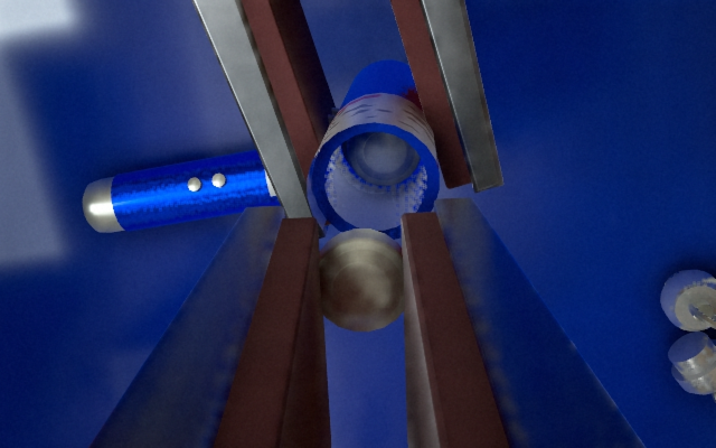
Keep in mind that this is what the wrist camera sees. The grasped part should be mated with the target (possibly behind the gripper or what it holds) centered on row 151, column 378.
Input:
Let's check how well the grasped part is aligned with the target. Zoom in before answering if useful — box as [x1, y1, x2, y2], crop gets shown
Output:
[250, 0, 610, 360]
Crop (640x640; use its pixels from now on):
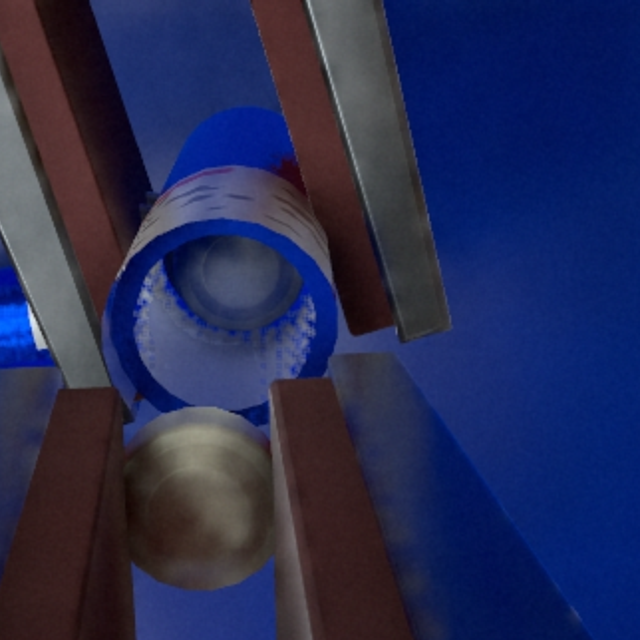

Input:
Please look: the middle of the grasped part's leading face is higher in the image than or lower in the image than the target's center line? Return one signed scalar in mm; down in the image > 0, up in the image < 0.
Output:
6.0

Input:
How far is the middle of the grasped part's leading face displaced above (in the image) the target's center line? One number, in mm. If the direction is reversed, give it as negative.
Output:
-6.0

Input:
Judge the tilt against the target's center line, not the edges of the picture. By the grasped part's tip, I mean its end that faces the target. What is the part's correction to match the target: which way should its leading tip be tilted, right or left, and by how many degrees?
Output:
Right, 4 degrees

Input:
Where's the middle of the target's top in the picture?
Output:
[229, 270]

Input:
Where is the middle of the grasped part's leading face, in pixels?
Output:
[200, 487]

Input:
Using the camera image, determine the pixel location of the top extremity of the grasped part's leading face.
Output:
[200, 404]

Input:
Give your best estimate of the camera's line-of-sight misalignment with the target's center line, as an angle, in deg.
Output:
13 degrees

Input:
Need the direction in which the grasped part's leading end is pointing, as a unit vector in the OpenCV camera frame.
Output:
[0.01, -0.31, 0.95]

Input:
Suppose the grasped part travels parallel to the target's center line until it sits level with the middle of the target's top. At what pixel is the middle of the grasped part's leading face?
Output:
[228, 357]

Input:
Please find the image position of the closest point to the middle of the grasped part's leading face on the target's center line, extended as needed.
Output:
[200, 375]
